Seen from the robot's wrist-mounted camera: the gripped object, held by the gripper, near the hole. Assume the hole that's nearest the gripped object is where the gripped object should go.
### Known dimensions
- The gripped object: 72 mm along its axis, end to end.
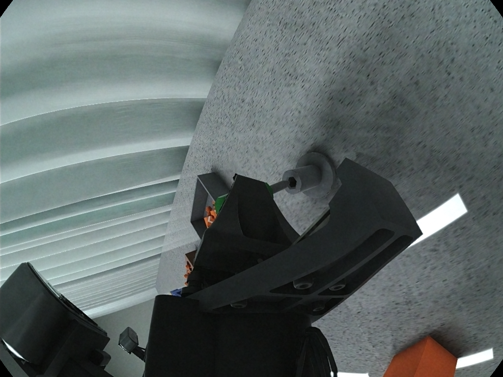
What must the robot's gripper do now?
Swing the gripped object's tail end 4° up in the image and 6° away from the camera, pivoting on its leading end. Shift the gripped object 0.19 cm away from the camera. Then guide it straight in.

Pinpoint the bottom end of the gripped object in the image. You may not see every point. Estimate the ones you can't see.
x=288, y=182

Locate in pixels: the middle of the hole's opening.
x=291, y=182

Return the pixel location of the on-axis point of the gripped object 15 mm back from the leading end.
x=278, y=186

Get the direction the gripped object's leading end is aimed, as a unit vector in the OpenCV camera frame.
[0.68, -0.26, 0.69]

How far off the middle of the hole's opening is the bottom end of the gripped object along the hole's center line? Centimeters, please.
0.55 cm

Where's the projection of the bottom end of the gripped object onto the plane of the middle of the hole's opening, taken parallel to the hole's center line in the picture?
x=292, y=181
